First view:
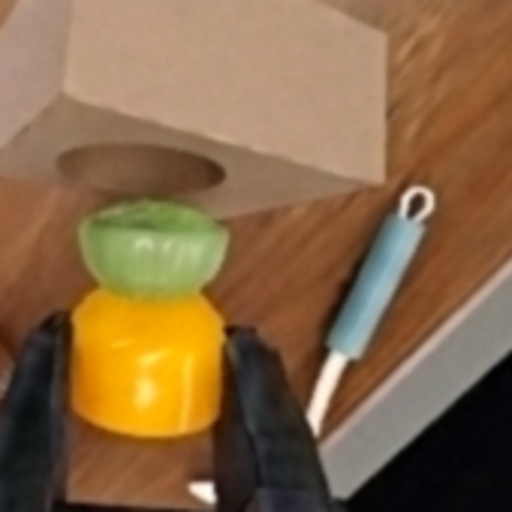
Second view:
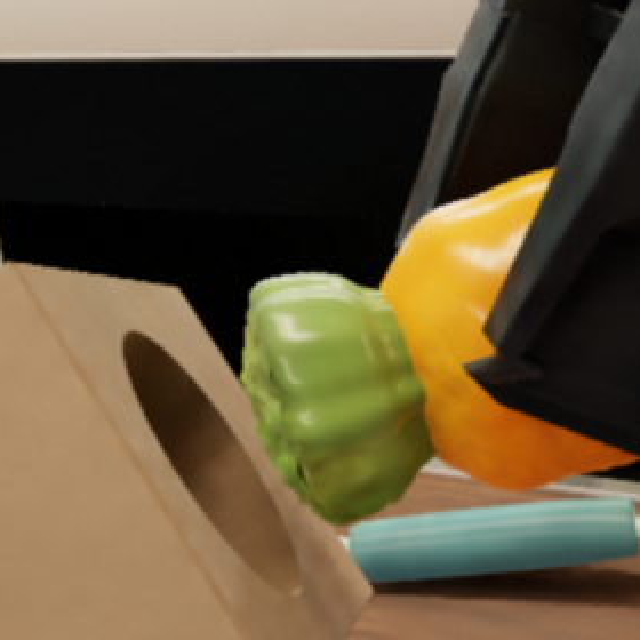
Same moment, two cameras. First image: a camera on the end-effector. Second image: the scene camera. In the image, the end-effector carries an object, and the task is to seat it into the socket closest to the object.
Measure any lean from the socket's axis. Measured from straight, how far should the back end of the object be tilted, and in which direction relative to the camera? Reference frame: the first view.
20°, toward the camera

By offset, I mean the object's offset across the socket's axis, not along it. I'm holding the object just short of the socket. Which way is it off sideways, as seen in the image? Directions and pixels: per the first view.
Right.

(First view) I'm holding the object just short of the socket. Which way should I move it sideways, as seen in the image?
Left.
